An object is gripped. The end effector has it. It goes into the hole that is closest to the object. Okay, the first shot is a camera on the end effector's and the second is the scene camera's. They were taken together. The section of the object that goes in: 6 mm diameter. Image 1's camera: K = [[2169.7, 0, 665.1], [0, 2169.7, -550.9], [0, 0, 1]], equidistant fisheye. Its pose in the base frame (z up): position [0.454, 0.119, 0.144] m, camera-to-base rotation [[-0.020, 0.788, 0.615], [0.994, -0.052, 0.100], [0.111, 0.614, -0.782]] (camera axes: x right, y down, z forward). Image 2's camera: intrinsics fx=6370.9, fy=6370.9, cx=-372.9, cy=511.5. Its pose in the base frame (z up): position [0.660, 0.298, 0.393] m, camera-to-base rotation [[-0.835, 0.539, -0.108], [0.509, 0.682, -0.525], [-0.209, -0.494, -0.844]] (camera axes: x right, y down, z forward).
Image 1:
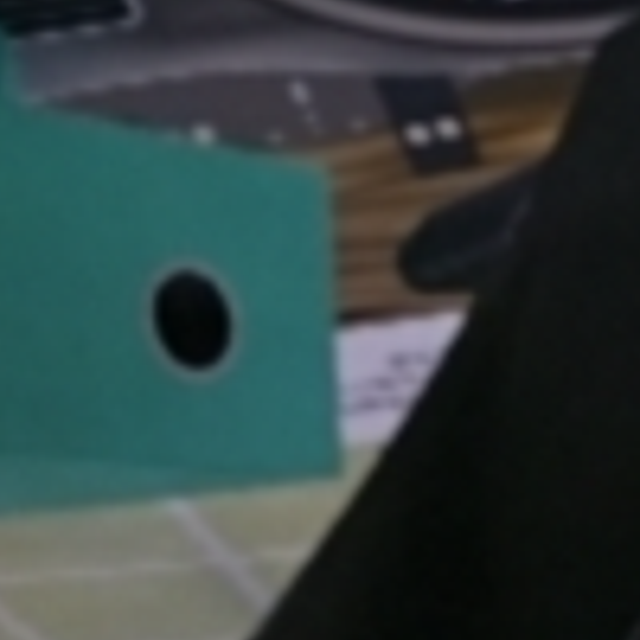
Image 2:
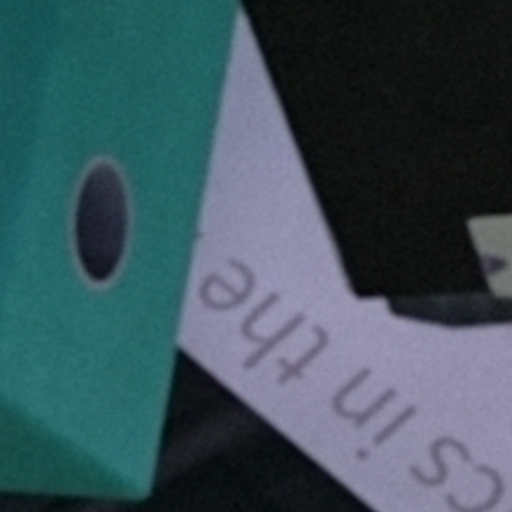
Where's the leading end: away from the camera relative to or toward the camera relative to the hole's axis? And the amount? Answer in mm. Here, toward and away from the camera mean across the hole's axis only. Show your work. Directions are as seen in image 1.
Image 1: leading end at (421, 265), hole at (193, 320)
Image 2: leading end at (392, 283), hole at (101, 222)
Let g be the gap along the axis, d the offset away from image 1's camera, and s the offset downward in image 1
s ≈ -0.3 mm
In image 1 it looks 14.8 mm out along the axis: 0.66 g + 0.75 d = 14.8
In image 2 it looks 17.2 mm out along the axis: 0.89 g - 0.02 d - 0.45 s = 17.2
Solving: g = 19.2 mm, d = 2.8 mm
Final answer: 2.8 mm away

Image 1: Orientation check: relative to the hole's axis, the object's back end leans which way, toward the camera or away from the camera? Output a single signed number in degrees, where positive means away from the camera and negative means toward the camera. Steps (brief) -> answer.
If it were straight, the object would be seen about 47° from end-on
It's seen about 40° from end-on
Its back end leans 47 - 40 = 7° toward the camera, so its leading end points away from the camera
Final answer: -7

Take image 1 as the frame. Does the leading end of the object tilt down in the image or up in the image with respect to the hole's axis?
Down
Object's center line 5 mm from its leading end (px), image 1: (469, 244)
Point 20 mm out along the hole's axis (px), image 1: (401, 274)
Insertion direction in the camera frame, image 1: [-0.78, 0.40, 0.49]
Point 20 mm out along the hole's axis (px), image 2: (405, 235)
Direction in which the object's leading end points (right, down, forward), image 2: [-0.92, 0.07, 0.40]
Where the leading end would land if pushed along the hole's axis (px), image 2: (100, 270)
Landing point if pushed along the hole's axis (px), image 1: (222, 310)

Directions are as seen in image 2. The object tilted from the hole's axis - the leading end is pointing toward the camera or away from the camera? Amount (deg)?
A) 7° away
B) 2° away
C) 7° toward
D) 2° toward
C

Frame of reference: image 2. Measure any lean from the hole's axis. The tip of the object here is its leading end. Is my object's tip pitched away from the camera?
No.
